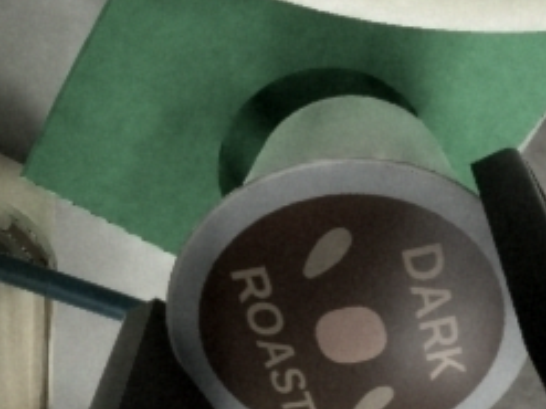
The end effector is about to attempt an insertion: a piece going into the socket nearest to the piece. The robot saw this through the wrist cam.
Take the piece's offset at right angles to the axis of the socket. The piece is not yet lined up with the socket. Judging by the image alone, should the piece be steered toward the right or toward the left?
Toward the left
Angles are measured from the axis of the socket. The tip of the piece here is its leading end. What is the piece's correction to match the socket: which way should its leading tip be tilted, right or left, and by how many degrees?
Left, 6 degrees
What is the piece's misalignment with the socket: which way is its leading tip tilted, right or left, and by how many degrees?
Right, 6 degrees
